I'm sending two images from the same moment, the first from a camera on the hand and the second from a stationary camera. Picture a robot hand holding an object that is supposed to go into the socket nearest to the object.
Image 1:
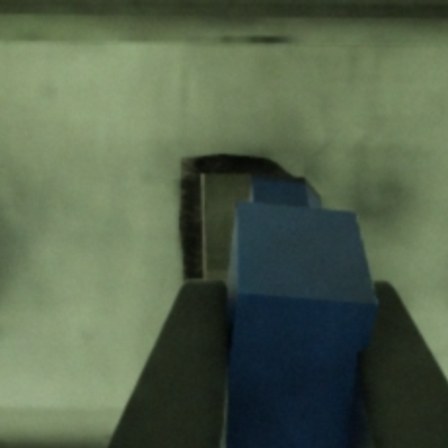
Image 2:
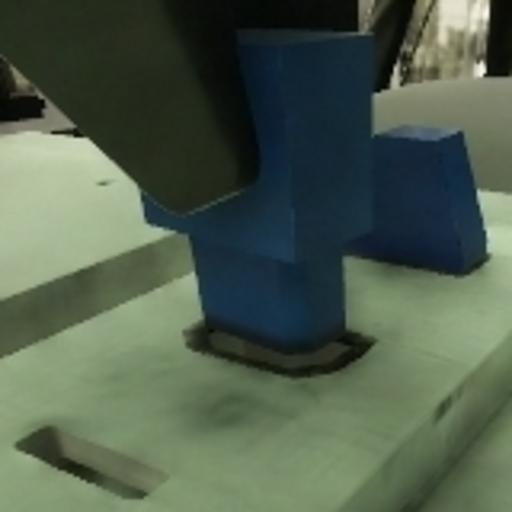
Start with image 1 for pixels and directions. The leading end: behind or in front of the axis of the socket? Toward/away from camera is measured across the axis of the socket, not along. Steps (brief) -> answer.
Image 1: leading end at [277, 241], socket at [244, 244]
Image 2: leading end at [267, 327], socket at [272, 341]
Let g be the gap along the axis, d the offset away from image 1's camera, and s the offset to the right in image 1
s ≈ 3.9 mm
In image 1 it looks -0.3 mm out along the axis: 0.51 g + 0.86 d - 0.03 s = -0.3
In image 2 it looks 1.5 mm out along the axis: 0.91 g + 0.25 d - 0.33 s = 1.5
Solving: g = 3.7 mm, d = -2.4 mm
Answer: in front
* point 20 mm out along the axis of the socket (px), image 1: [244, 348]
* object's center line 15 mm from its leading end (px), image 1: [284, 319]
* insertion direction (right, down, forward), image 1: [-0.02, -0.55, 0.84]
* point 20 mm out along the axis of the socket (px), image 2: [254, 158]
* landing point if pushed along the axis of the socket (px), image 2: [270, 358]
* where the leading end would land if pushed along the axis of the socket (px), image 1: [276, 224]
